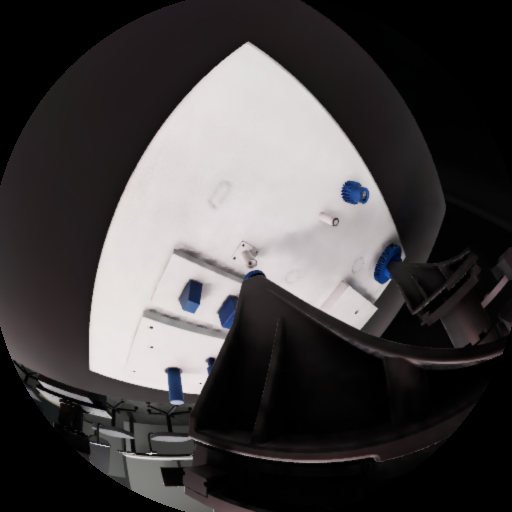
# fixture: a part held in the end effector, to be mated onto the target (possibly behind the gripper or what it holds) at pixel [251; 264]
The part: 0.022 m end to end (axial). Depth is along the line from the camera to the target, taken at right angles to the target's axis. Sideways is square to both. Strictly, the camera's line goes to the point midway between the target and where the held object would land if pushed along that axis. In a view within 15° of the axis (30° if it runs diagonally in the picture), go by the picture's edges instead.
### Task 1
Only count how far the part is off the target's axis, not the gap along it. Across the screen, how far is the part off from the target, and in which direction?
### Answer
4.3 mm to the left
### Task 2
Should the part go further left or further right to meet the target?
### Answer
right
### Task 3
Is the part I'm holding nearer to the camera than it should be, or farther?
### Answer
It's nearer than it should be.
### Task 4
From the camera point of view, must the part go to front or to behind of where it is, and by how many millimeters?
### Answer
To behind, 4.9 mm
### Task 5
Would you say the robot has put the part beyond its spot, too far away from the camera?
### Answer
No
